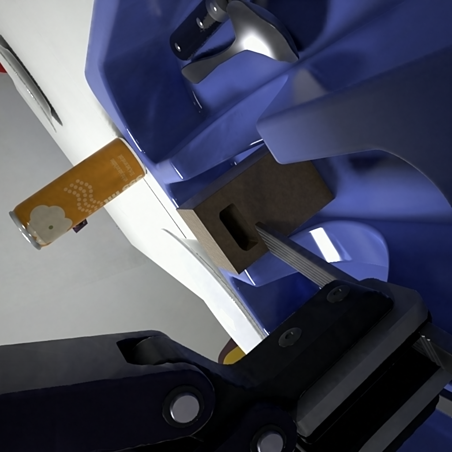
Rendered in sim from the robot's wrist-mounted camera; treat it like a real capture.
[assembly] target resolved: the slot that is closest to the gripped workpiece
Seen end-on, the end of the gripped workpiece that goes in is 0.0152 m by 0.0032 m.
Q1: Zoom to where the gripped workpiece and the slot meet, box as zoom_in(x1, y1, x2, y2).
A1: zoom_in(200, 170, 350, 320)
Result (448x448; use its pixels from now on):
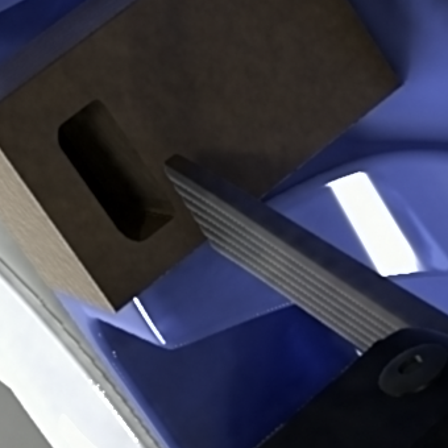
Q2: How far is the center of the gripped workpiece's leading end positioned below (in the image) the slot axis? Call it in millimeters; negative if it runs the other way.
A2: 2.3
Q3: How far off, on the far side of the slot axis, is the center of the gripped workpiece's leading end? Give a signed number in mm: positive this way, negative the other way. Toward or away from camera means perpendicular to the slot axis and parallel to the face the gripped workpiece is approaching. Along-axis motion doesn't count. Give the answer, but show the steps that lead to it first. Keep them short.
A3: Leading end at (194, 201), slot at (115, 173)
Gap along the axis ≈ 9.9 mm
Pushed straight in, it lands at (169, 197)
Its miss has a component of 56.7 px away from the camera
Scale that way ≈ 6.66 px/mm
Offset = 56.7 / 6.66 = 8.5 mm
Answer: 8.5
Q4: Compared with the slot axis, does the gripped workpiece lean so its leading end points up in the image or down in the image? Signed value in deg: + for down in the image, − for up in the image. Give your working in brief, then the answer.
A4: Leading end at (194, 201)
50 mm back along its center line: (341, 294)
If it were straight, that would be at (361, 227)
The difference has a component of 69.3 px down in the image
At about 9.48 px/mm, that's 69.3 / 9.48 = 7.3 mm
Its tail end leans asin(7.3 / 50) = 8° that way, so its leading end points up in the image
Answer: -8
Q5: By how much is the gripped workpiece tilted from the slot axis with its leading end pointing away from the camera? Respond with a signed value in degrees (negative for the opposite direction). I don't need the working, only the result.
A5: 1
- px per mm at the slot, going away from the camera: 6.7
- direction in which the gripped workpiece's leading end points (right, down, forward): [-0.24, -0.18, 0.96]
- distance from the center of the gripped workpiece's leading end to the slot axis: 8.8 mm
